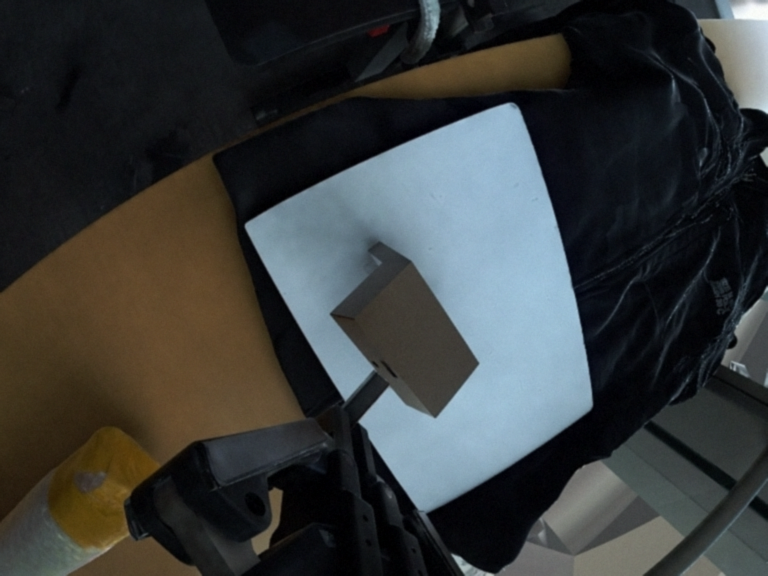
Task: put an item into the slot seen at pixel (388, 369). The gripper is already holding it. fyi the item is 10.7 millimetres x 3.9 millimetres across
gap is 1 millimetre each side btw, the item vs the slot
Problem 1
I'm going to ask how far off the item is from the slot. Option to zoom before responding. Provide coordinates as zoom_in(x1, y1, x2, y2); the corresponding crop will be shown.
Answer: zoom_in(330, 340, 430, 440)
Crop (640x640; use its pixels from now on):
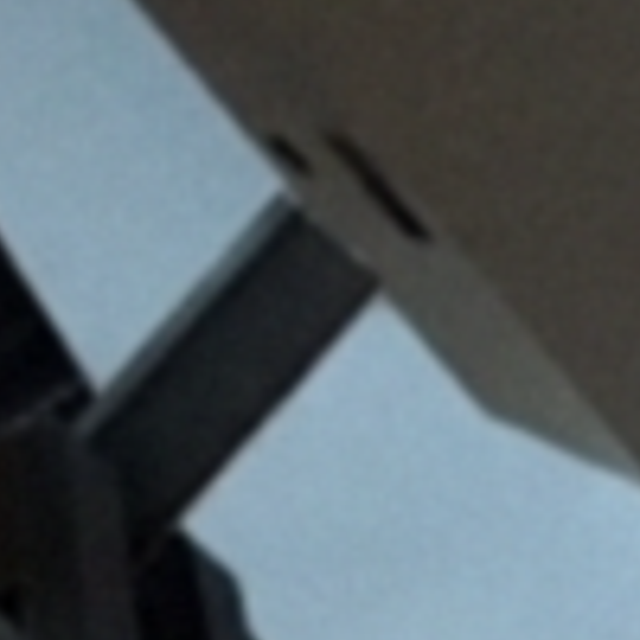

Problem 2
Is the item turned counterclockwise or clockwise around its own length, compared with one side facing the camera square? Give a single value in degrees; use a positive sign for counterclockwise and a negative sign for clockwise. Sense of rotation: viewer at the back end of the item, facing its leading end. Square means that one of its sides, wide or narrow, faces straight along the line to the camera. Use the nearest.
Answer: 0

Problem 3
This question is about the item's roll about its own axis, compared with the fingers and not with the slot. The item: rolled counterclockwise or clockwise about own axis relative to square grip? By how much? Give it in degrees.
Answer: 27 degrees counterclockwise

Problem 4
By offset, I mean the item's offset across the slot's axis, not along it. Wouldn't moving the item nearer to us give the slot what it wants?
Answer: No

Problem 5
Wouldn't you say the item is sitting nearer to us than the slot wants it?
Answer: Yes

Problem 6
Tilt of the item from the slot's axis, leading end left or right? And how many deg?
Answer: 2 degrees left

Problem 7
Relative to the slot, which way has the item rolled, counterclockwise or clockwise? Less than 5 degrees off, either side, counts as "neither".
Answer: Counterclockwise

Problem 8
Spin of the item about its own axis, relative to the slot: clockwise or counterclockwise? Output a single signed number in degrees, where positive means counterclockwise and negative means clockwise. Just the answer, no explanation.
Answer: +32

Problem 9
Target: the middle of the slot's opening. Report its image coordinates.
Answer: [376, 187]

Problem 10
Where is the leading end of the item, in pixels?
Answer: [337, 233]

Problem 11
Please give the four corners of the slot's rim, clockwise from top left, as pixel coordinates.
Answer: [311, 124], [350, 138], [441, 248], [400, 232]

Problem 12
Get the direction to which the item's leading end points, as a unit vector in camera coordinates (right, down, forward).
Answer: [0.63, -0.67, 0.39]

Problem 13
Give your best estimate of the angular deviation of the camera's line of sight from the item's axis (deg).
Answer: 77

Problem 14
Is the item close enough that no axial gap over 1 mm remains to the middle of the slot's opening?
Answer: No

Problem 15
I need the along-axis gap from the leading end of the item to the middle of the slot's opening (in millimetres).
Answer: 5.8

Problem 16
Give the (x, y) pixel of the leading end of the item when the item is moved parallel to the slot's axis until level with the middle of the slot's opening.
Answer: [388, 177]

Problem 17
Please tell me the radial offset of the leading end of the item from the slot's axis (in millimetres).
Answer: 4.8
